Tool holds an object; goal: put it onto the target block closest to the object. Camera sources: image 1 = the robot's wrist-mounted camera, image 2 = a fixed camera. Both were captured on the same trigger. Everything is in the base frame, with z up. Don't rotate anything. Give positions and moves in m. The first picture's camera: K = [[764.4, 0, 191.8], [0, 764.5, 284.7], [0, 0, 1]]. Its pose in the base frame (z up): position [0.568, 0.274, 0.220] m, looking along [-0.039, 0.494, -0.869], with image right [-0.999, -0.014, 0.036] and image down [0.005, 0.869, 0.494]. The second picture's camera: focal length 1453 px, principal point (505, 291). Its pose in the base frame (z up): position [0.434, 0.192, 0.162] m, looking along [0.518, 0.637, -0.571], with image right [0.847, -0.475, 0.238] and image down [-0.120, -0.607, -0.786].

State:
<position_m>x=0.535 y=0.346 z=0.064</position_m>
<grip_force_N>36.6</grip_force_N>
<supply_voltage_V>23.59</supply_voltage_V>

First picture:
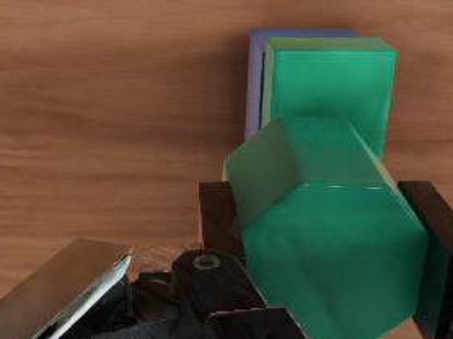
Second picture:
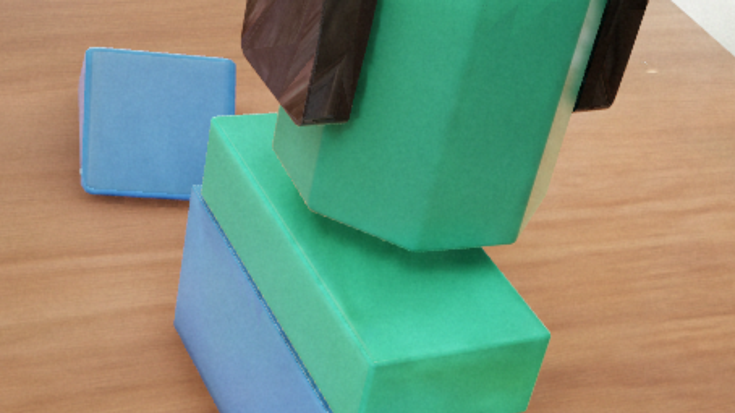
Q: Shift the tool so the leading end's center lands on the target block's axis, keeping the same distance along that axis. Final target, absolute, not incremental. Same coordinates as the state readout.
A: x=0.529 y=0.343 z=0.064
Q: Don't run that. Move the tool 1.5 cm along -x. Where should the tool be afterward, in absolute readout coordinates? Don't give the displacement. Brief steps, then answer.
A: Now at x=0.535 y=0.346 z=0.064
Move by x=-0.015 y=0.000 z=0.000
x: 0.535 - 0.015 = 0.520
y: 0.346 + 0.000 = 0.346
z: 0.064 + 0.000 = 0.064
Final answer: x=0.520 y=0.346 z=0.064
